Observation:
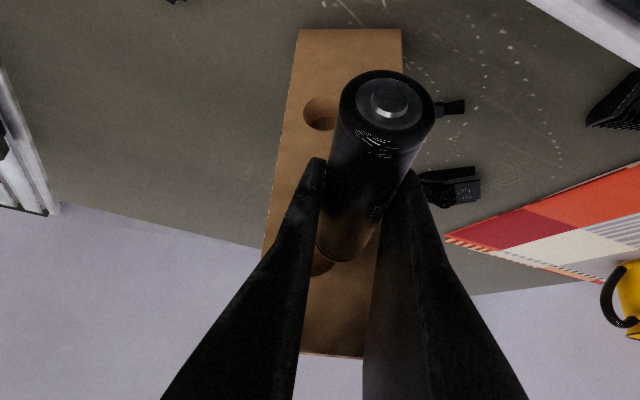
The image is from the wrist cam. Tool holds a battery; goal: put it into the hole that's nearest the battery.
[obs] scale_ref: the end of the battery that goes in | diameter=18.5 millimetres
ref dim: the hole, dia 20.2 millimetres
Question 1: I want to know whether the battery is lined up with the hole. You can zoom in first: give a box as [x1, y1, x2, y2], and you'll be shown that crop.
[260, 90, 490, 320]
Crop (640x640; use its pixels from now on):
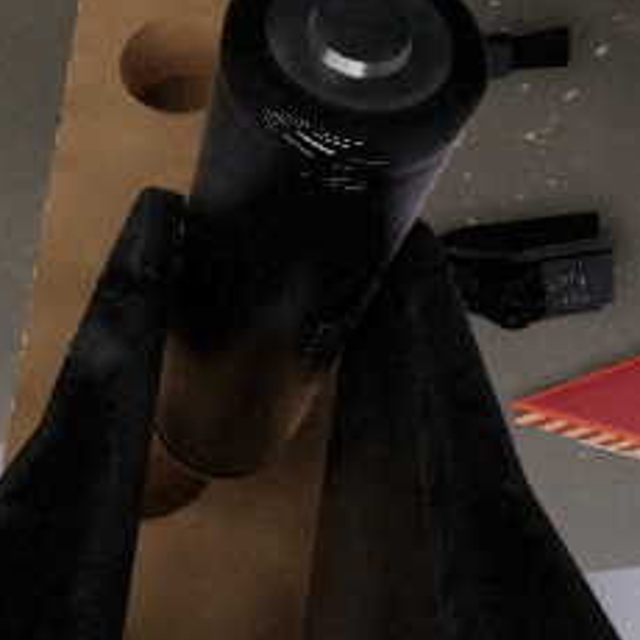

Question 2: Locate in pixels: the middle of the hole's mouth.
[142, 443]

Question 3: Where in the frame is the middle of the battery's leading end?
[220, 413]

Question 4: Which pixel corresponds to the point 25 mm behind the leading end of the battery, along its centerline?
[254, 324]

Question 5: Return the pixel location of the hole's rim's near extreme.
[156, 518]

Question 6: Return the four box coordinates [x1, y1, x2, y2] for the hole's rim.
[67, 371, 218, 520]

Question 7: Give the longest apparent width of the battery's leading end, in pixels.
145 px

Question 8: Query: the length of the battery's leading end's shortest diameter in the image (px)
133 px

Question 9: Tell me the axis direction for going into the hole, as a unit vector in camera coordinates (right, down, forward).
[0.08, 0.44, 0.90]

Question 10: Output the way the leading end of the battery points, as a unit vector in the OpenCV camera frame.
[-0.09, 0.47, 0.88]

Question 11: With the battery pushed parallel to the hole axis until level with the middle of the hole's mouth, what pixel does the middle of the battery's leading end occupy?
[221, 426]

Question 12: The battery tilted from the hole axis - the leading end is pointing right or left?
Left

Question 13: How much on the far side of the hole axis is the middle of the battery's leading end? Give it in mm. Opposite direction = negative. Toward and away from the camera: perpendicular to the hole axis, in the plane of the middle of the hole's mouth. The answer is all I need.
0

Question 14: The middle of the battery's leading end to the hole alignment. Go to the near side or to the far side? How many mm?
0 mm
